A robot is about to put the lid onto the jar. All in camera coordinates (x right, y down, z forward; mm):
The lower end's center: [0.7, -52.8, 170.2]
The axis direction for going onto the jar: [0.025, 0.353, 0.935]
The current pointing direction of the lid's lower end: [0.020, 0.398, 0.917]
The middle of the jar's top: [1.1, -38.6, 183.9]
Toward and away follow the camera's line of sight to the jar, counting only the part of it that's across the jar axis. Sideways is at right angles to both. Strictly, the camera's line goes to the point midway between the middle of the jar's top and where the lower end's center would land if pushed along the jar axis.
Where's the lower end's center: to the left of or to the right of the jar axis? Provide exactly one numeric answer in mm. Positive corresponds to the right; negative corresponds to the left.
0.3

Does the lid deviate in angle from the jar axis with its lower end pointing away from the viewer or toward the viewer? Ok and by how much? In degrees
3° toward

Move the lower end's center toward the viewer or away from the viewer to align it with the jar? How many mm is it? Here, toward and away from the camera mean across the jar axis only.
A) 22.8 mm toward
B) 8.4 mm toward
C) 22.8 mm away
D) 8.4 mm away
B

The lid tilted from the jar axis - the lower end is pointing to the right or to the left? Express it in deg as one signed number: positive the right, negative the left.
0
